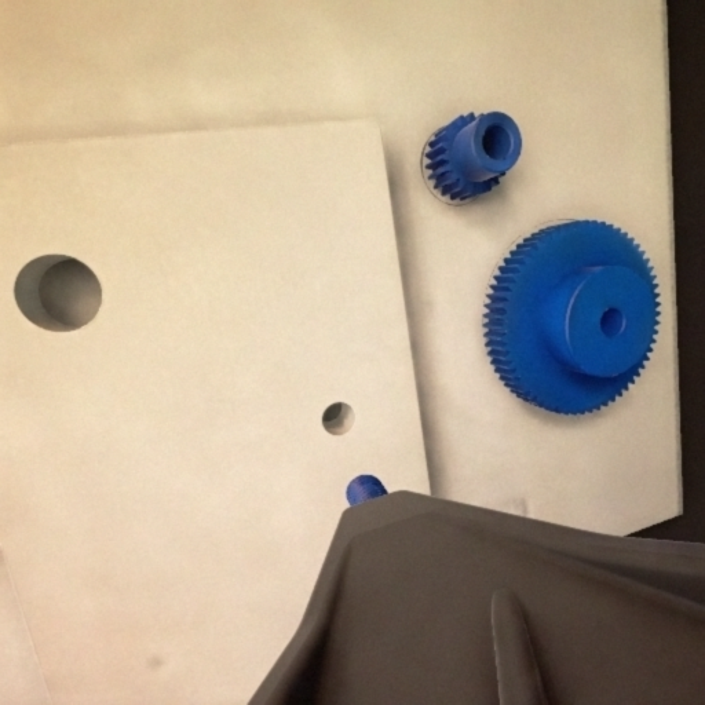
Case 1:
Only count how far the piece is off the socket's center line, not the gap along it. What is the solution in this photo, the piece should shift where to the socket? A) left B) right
B
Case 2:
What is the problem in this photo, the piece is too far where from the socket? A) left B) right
A
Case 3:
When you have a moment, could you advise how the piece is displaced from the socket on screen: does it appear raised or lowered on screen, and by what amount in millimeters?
Lowered, 8.4 mm
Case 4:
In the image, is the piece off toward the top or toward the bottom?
Bottom
